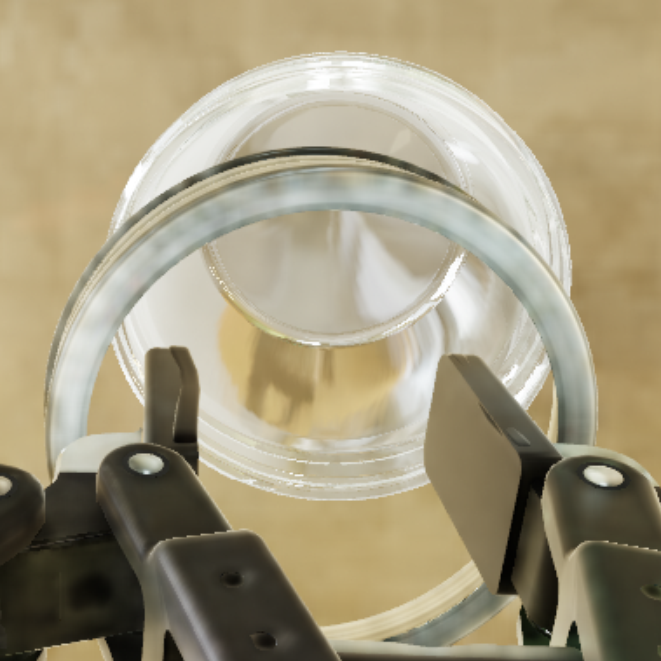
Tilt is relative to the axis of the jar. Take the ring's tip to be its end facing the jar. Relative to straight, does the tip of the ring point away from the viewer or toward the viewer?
away

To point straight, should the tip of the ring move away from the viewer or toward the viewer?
toward

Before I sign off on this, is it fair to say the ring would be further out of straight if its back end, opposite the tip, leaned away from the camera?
No

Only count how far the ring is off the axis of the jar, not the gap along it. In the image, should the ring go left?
No

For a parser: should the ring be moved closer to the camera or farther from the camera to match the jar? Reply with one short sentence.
It should be moved closer to the camera.

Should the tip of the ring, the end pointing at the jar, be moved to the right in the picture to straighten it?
Yes
